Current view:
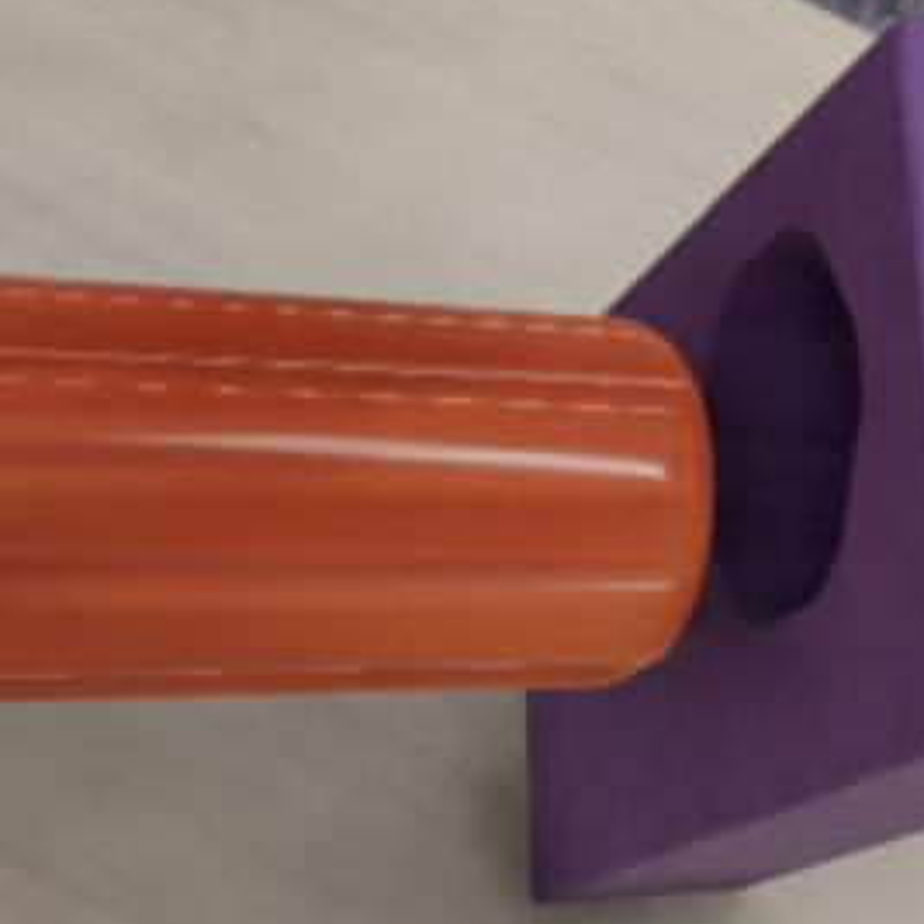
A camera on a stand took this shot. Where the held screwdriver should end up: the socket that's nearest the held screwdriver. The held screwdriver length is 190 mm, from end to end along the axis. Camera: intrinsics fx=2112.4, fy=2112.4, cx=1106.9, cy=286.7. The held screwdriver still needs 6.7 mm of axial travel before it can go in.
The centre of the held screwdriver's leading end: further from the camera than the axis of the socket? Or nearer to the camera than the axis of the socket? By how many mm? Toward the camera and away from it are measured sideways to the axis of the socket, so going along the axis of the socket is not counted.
5.8 mm further
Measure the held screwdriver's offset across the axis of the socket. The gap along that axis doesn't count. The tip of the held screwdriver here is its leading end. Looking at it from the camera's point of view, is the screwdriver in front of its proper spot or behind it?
behind
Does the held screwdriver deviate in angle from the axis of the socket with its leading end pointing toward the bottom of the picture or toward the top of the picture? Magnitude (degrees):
0.2° up
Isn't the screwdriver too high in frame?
No
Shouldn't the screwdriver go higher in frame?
Yes
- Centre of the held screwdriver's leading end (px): [664, 502]
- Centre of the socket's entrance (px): [773, 427]
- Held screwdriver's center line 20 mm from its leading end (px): [415, 496]
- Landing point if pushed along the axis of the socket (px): [742, 504]
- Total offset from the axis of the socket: 8.6 mm
